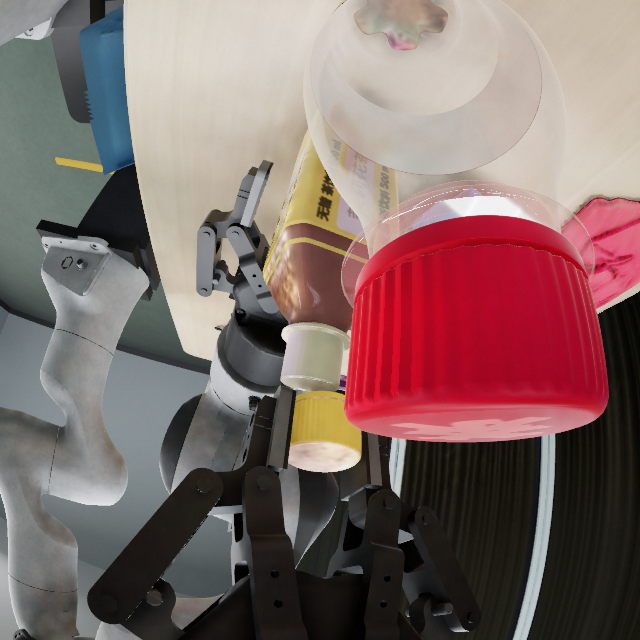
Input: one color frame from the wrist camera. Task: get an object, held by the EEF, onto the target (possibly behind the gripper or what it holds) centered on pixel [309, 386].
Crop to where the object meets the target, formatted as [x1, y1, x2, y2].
[220, 300, 390, 470]
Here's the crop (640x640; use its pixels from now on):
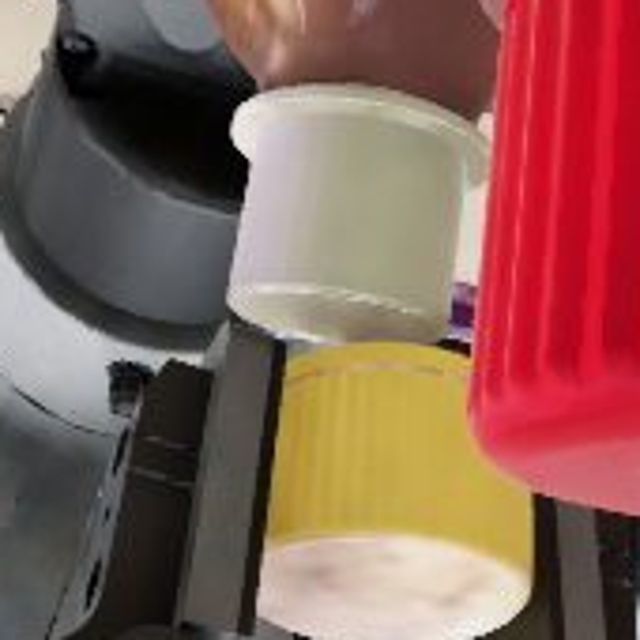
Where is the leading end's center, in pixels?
(389, 421)
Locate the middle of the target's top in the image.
(336, 323)
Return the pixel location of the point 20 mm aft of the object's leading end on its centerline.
(380, 579)
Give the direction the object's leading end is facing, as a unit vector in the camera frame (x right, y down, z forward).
[0.05, -0.66, 0.75]
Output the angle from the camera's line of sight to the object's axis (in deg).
58°
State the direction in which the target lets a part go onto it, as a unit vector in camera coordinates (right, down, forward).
[0.14, -0.89, 0.43]
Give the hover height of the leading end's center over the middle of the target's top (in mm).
10.0 mm
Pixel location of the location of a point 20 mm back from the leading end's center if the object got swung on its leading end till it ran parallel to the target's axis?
(365, 593)
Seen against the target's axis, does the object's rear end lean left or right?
right
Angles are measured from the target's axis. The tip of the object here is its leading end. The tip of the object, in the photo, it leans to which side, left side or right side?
left
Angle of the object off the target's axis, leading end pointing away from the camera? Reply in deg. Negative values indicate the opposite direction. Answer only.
23
